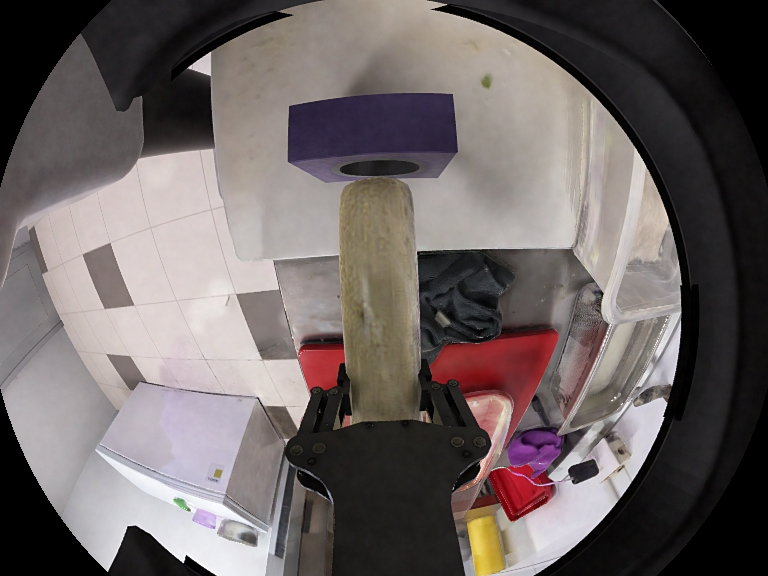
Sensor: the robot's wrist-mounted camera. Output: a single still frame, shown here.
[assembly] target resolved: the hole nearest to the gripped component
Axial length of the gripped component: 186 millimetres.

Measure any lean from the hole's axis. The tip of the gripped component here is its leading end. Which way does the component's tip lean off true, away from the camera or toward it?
Away
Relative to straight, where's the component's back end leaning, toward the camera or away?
It's leaning toward the camera.
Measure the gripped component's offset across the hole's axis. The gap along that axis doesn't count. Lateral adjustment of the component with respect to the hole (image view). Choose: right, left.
Right
